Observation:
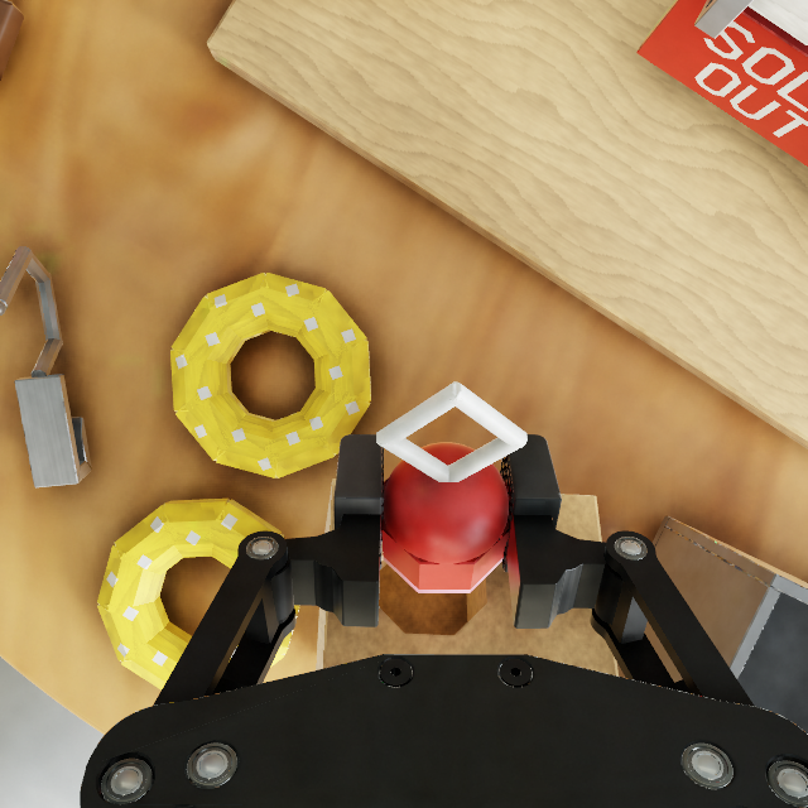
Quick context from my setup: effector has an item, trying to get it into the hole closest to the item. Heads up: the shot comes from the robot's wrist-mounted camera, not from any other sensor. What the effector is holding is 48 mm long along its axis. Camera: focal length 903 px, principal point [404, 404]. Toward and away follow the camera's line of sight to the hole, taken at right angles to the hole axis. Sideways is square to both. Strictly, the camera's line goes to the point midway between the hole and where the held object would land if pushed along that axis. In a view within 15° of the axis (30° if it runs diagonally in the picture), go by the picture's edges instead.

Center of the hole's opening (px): [428, 577]
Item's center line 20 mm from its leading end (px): [447, 485]
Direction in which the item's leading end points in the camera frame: [0.00, 0.56, 0.83]
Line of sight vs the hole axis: 23°
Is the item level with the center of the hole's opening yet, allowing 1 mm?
No
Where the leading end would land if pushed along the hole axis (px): [430, 565]
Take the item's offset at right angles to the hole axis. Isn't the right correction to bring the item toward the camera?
Yes
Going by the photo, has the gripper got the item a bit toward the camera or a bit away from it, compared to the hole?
A bit away from the camera, 2.4 mm.
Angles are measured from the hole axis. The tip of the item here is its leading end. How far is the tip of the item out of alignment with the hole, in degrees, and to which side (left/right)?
8 degrees, right
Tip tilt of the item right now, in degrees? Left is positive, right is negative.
-8°
